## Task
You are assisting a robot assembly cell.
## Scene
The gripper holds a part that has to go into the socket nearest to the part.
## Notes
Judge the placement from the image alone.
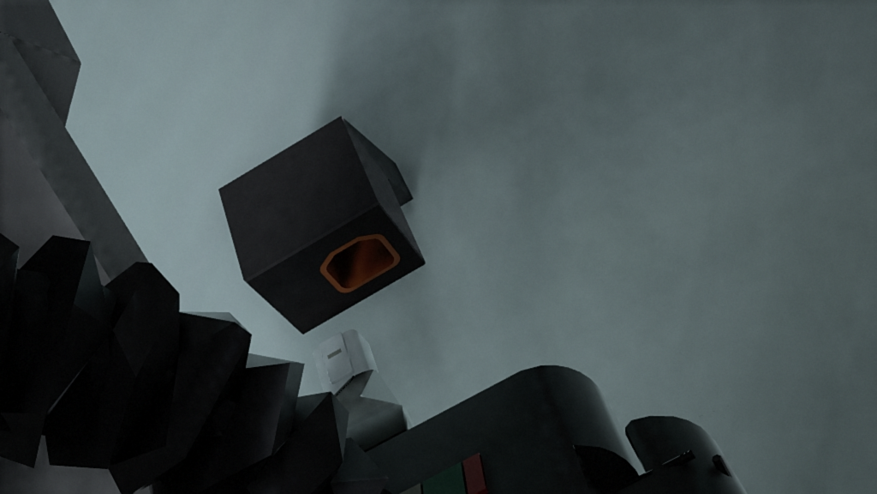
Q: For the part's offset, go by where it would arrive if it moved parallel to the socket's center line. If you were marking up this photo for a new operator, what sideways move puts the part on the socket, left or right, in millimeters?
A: Right, 9 mm
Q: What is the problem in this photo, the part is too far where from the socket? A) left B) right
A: A
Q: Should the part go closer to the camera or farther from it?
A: Closer
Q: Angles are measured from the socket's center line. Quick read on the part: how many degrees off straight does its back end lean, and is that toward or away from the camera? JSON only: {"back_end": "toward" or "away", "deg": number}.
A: {"back_end": "toward", "deg": 2.7}
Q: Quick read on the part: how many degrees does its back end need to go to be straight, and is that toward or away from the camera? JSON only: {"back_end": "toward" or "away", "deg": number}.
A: {"back_end": "away", "deg": 2.7}
